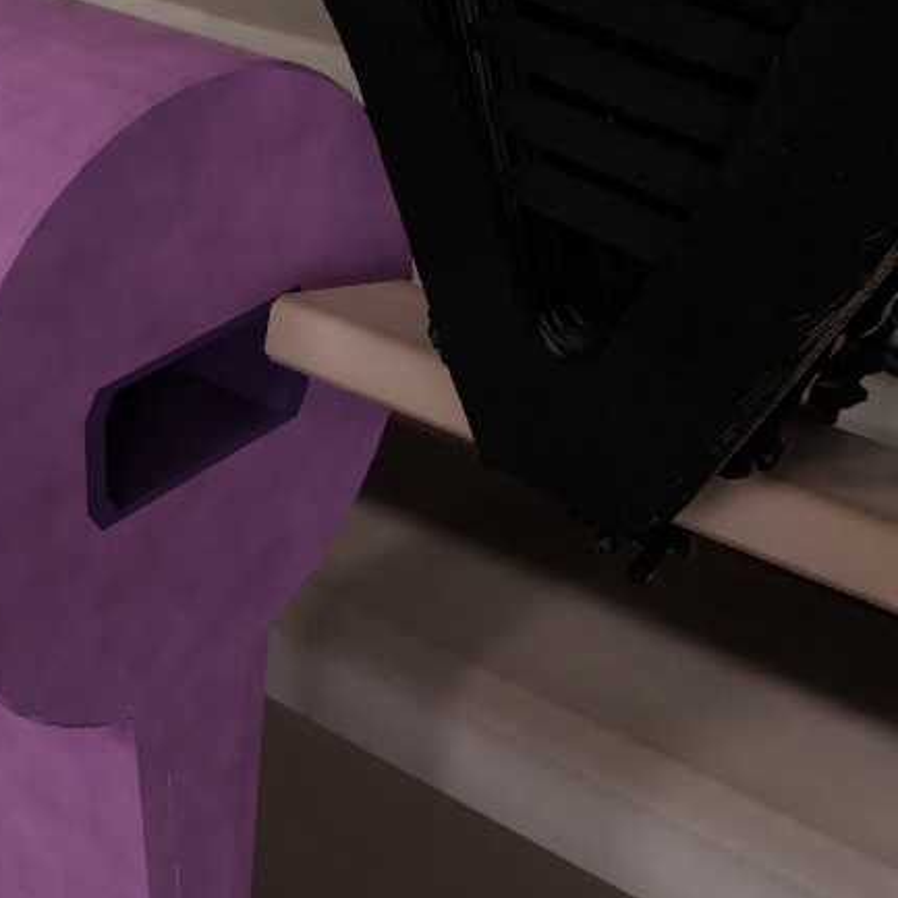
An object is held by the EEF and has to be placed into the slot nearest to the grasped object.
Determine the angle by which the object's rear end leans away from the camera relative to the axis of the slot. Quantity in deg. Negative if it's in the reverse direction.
-4
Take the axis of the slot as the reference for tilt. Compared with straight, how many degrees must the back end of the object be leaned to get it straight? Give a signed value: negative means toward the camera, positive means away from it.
+4°
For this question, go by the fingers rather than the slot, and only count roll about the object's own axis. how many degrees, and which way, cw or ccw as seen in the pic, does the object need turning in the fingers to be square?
16° ccw
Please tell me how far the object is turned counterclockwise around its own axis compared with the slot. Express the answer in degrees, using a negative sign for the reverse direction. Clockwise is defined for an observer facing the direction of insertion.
-15
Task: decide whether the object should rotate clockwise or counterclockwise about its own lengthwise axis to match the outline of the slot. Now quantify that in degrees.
15° counterclockwise
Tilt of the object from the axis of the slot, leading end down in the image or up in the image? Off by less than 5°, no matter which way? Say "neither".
neither
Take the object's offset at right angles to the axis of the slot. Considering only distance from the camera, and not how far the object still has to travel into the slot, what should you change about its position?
Move it closer to the camera
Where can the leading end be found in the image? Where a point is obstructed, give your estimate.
[338, 318]
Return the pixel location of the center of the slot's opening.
[203, 403]
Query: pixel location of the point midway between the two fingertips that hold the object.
[641, 451]
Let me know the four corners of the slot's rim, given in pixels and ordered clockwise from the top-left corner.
[103, 398], [293, 297], [292, 408], [107, 516]
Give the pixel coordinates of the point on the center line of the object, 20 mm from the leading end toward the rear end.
[535, 391]
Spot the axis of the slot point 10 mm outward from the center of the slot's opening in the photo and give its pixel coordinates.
[292, 445]
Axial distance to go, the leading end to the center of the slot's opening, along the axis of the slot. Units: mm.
8 mm
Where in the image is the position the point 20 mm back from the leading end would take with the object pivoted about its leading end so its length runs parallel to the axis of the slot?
[540, 400]
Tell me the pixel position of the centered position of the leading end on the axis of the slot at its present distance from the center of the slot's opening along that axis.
[273, 436]
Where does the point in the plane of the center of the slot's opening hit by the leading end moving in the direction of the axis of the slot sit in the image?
[267, 289]
